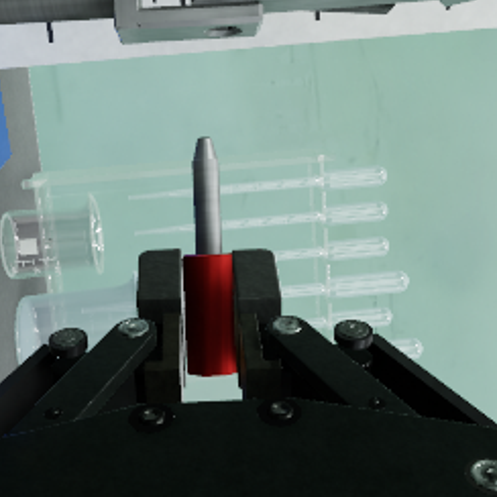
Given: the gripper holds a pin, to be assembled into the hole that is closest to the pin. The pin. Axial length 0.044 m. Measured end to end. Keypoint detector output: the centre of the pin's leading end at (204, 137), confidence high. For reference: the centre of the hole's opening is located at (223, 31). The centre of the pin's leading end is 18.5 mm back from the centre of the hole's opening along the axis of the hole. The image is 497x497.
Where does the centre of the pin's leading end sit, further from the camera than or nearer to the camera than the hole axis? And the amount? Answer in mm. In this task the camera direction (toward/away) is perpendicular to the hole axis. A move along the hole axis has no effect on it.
further, 4.1 mm

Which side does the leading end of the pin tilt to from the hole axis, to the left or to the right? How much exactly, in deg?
right, 1°

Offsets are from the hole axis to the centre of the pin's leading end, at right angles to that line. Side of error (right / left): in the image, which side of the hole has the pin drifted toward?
Left

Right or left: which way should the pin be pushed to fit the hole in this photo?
It should be pushed to the right.
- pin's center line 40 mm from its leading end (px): (213, 352)
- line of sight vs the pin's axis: 83°
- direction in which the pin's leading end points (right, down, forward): [-0.04, -1.00, 0.00]
